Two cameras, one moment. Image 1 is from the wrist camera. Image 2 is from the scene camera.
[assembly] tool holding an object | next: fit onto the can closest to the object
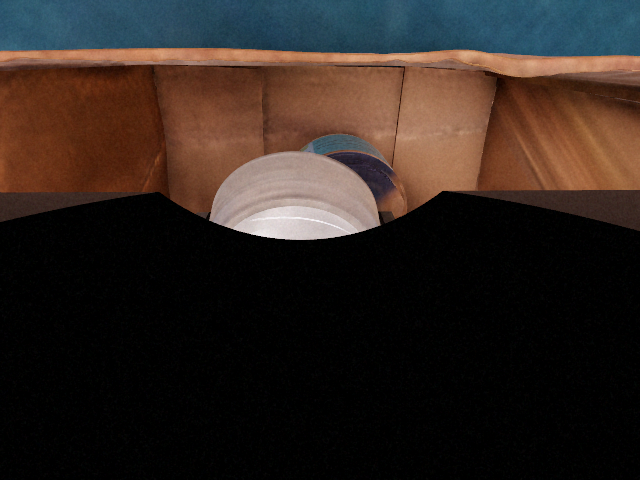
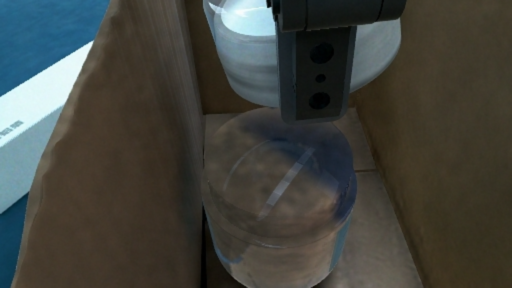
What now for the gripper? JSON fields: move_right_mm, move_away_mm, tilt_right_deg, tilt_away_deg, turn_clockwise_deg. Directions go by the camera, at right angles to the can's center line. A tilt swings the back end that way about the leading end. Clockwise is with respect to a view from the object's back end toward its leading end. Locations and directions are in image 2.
{"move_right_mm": -11.2, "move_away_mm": -30.3, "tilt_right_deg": 15, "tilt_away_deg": 1, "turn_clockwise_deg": 0}

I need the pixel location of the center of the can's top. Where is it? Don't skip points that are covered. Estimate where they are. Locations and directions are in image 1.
(349, 225)

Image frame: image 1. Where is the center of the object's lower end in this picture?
(295, 224)

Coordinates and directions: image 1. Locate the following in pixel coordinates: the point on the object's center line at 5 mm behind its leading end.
(295, 231)

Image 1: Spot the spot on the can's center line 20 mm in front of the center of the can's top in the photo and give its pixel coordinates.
(354, 243)

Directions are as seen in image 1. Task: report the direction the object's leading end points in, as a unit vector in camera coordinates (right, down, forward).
[-0.04, -0.67, 0.74]

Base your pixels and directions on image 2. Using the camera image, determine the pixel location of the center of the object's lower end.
(308, 49)

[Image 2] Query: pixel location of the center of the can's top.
(277, 153)

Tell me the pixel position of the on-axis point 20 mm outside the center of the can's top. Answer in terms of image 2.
(277, 118)

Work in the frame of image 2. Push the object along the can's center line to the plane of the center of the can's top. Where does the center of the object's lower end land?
(304, 107)

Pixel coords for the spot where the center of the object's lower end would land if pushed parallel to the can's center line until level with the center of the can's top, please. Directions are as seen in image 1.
(295, 197)
